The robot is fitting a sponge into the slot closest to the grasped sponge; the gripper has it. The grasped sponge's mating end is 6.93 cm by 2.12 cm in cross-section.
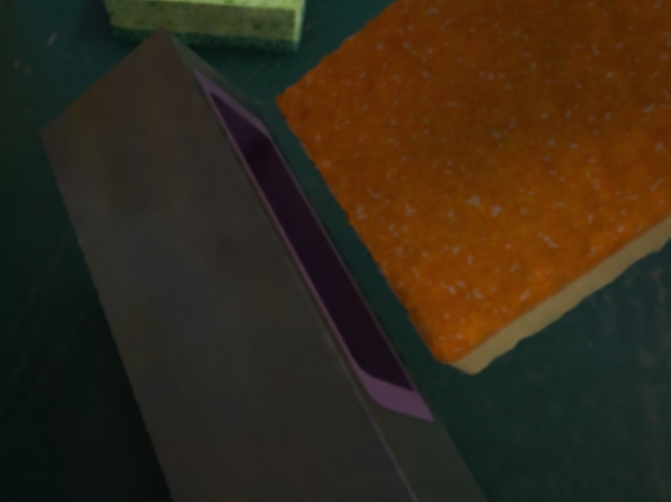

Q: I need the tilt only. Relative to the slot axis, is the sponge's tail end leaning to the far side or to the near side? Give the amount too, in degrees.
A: Far side, 1°
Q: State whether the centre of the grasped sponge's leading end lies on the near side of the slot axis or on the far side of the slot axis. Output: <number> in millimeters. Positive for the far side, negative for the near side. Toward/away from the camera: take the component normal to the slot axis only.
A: -2.5
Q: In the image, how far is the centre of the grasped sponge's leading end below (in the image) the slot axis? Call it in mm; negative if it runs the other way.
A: +7.1
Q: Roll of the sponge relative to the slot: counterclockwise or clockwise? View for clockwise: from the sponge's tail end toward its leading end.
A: Counterclockwise
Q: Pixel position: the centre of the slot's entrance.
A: (305, 233)
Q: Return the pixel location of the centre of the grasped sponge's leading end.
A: (363, 232)
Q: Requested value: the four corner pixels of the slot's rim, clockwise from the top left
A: (205, 87), (267, 135), (417, 395), (359, 370)
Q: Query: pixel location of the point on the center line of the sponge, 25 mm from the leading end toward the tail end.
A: (464, 158)
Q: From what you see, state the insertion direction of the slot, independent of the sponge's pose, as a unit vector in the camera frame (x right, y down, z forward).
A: [-0.76, 0.60, 0.24]
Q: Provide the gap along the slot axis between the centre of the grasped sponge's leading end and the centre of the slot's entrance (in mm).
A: 10.3 mm
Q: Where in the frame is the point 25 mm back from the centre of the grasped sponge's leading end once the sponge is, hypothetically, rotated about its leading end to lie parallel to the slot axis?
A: (464, 158)
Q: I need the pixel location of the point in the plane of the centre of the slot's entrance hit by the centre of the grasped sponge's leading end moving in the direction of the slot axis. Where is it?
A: (324, 262)
